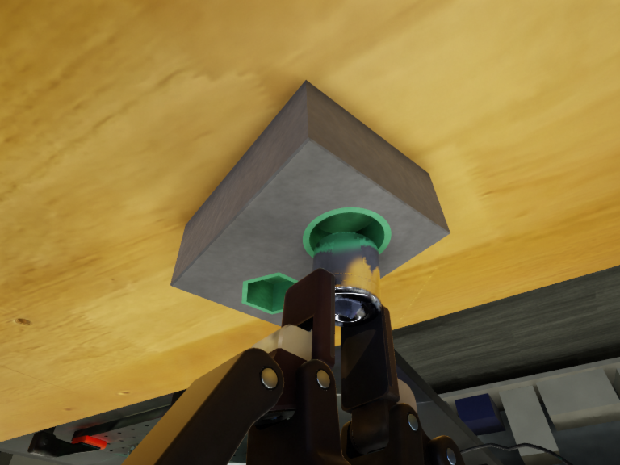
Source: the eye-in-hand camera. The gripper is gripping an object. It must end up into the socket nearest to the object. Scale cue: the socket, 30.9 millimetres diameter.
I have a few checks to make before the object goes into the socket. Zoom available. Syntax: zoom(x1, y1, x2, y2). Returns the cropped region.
zoom(280, 180, 450, 350)
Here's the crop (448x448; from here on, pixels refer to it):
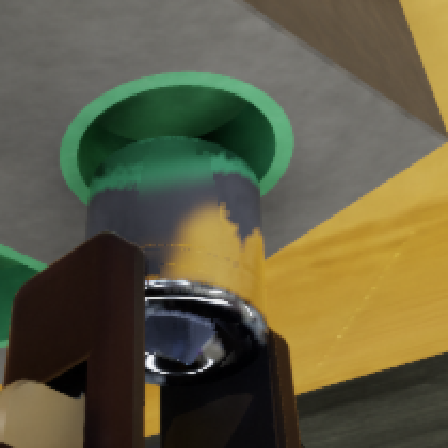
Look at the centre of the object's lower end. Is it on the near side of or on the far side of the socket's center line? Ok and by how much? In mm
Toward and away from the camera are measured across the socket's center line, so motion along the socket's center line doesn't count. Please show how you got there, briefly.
Leading end at (174, 192), socket at (176, 155)
Gap along the axis ≈ 1.4 mm
Pushed straight in, it lands at (173, 185)
Its miss has a component of 29.4 px to the far side
Scale that way ≈ 4.09 px/mm
Offset = 29.4 / 4.09 = 7.2 mm
So: 7.2 mm to the far side
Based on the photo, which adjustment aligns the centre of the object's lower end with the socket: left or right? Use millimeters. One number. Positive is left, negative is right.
-1.0
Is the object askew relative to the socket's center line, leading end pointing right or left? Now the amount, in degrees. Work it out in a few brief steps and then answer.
Leading end at (174, 192)
20 mm back along its center line: (172, 296)
If it were straight, that would be at (186, 296)
The difference has a component of 13.9 px left
At about 6.83 px/mm, that's 13.9 / 6.83 = 2.0 mm
Its back end leans asin(2.0 / 20) = 6° that way, so its leading end points right
So: 6 deg right
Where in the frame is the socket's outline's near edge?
(168, 86)
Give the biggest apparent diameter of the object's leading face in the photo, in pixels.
170
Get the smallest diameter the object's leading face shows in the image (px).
109
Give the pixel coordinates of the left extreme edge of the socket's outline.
(77, 166)
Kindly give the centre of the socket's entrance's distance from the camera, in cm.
16.4 cm
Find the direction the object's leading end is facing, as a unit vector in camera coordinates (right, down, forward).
[0.08, -0.73, 0.68]
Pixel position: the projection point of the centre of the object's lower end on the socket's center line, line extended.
(177, 162)
